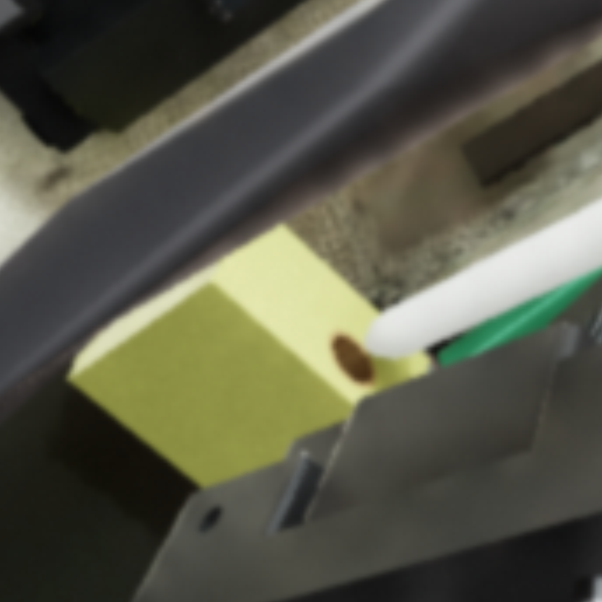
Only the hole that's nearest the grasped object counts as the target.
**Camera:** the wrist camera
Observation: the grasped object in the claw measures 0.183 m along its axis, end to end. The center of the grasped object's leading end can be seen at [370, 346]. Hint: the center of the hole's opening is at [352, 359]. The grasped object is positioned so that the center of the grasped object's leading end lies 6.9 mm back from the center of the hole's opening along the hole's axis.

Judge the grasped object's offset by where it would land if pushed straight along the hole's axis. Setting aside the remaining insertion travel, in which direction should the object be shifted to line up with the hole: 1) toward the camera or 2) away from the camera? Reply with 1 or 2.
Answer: 2
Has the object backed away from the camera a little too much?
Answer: No
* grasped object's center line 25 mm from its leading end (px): [467, 299]
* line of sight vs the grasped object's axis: 48.3°
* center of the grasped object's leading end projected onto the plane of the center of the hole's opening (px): [346, 361]
